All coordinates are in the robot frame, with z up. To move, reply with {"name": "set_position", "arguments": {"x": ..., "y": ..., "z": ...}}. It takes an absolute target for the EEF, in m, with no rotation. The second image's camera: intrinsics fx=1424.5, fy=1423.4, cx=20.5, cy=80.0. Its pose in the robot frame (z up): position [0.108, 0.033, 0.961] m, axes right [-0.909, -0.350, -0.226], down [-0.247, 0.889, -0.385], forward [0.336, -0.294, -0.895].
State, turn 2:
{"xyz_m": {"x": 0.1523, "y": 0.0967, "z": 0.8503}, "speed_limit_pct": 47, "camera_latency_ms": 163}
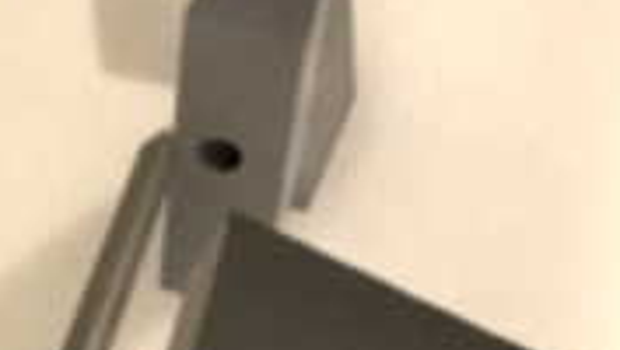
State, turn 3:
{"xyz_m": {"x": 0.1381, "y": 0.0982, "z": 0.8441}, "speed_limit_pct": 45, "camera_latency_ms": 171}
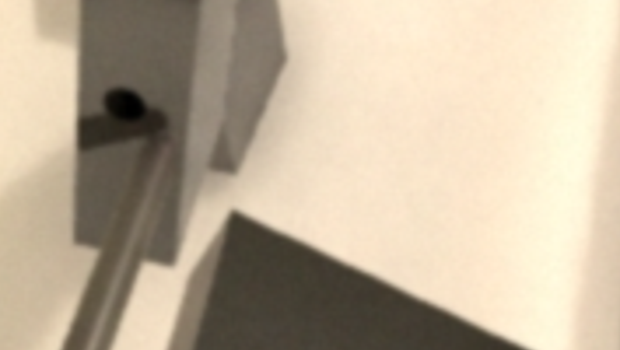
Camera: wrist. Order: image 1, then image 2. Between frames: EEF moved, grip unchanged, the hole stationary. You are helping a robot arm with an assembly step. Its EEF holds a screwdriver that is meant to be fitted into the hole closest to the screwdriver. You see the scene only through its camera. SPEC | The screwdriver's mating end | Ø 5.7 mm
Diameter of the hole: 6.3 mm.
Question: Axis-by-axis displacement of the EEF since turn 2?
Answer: {"x": -0.0142, "y": 0.0015, "z": -0.0062}

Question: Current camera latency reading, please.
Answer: 171 ms
